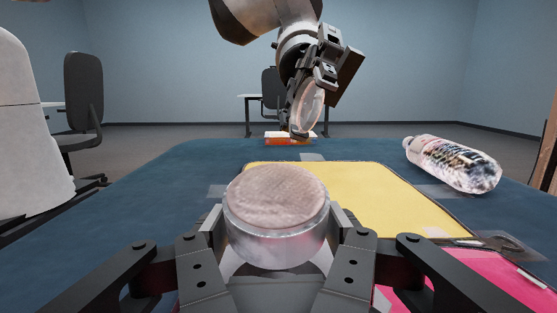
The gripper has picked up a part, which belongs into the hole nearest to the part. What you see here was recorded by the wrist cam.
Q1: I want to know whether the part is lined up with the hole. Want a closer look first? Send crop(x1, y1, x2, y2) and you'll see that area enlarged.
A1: crop(160, 103, 370, 313)
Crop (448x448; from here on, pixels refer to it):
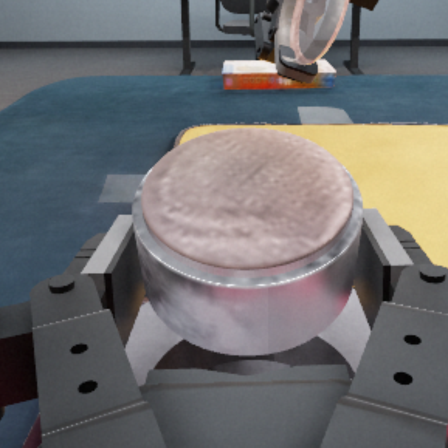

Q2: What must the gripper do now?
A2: Tilt the part's tail end 16.6° away from the camera, pivoting on its leading end. Move the part 5 mm toward the camera. Then slide it straight in.
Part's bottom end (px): (248, 261)
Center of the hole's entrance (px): (252, 389)
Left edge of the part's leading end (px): (144, 263)
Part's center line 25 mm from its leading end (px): (247, 193)
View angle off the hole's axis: 46.6°
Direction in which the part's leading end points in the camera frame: [0.01, 0.84, 0.54]
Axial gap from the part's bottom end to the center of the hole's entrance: 39 mm
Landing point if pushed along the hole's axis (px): (249, 376)
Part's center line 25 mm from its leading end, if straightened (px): (248, 179)
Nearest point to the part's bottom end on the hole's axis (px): (251, 271)
